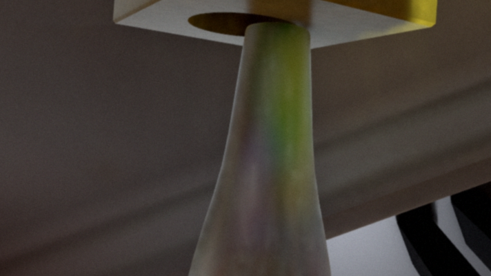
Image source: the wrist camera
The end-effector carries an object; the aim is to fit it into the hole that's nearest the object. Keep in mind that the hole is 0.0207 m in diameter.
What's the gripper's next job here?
Tilt the object's rear end 3° to the far side, pivoting on its leading end. Shift the object 6.3 mm left and 0.7 mm to the far side. Then push it straight in.
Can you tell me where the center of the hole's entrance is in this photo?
[244, 26]
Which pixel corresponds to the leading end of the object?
[278, 30]
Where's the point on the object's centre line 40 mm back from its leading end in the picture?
[262, 249]
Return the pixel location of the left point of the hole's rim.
[187, 21]
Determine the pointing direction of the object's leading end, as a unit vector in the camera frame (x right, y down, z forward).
[0.07, -0.99, 0.07]
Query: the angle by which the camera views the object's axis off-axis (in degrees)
75°
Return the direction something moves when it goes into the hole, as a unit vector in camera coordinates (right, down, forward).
[0.07, -1.00, 0.02]
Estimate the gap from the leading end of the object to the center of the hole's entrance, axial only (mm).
0.5 mm
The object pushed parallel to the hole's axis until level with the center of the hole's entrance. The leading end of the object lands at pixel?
[278, 27]
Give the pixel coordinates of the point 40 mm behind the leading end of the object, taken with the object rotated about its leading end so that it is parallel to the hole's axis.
[262, 247]
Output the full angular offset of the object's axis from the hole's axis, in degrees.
3°
